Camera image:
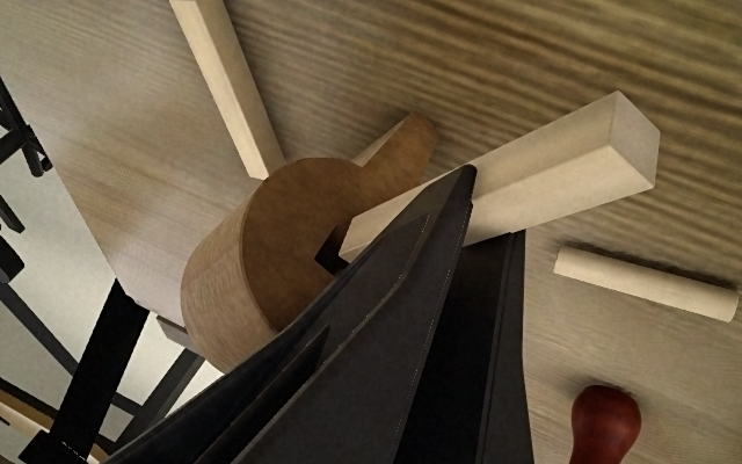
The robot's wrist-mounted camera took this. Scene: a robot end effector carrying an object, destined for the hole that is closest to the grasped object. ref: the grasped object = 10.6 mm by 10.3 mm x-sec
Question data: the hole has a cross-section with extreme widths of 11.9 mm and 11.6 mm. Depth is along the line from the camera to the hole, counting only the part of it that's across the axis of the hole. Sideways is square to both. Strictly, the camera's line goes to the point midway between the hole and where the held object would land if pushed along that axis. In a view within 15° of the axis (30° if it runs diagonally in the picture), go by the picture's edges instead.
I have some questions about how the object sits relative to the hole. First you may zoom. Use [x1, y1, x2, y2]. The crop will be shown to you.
[280, 180, 410, 310]
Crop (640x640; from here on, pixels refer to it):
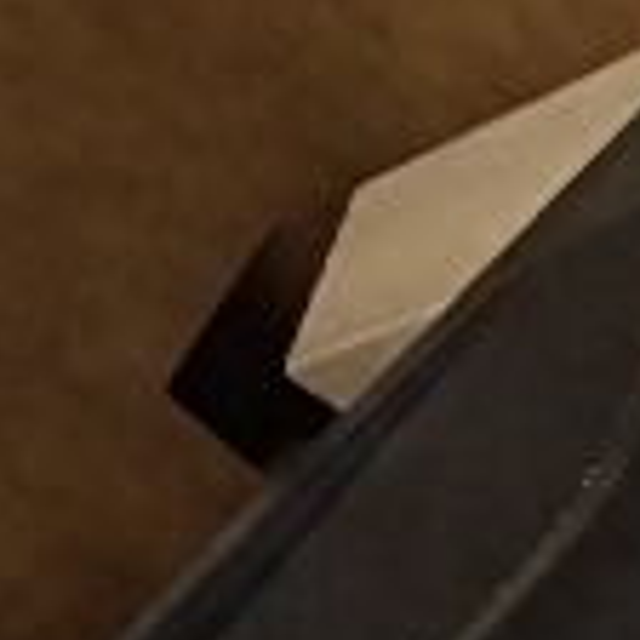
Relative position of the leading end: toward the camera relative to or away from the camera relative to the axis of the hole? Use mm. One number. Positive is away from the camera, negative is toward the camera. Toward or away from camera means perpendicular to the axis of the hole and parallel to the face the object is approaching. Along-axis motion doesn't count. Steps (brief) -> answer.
Leading end at (405, 333), hole at (313, 375)
Gap along the axis ≈ 7.6 mm
Pushed straight in, it lands at (325, 376)
Its miss has a component of 9.7 px away from the camera
Scale that way ≈ 17.39 px/mm
Offset = 9.7 / 17.39 = 0.6 mm
Final answer: +0.6
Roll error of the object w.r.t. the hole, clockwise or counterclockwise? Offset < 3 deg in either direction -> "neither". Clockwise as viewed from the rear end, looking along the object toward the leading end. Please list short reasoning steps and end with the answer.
Across its leading end, its midline runs from (317, 276) to (489, 388)
Matched to the hole, that would run from (326, 260) to (482, 404)
So it's rolled about 11° counterclockwise
Final answer: Counterclockwise
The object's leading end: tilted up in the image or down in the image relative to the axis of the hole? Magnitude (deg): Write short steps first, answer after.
Leading end at (405, 333)
10 mm back along its center line: (531, 283)
If it were straight, that would be at (522, 270)
The difference has a component of 15.8 px down in the image
At about 23.08 px/mm, that's 15.8 / 23.08 = 0.7 mm
Its rear end leans asin(0.7 / 10) = 4° that way, so its leading end points up in the image
Final answer: Up, 4 deg
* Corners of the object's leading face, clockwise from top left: (355, 182), (523, 294), (454, 485), (278, 374)
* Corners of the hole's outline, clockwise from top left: (281, 211), (455, 360), (346, 543), (161, 391)
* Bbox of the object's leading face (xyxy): [278, 182, 523, 485]
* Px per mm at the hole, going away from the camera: 17.4
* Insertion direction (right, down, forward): [-0.52, 0.30, 0.80]
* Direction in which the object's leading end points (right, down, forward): [-0.56, 0.24, 0.79]
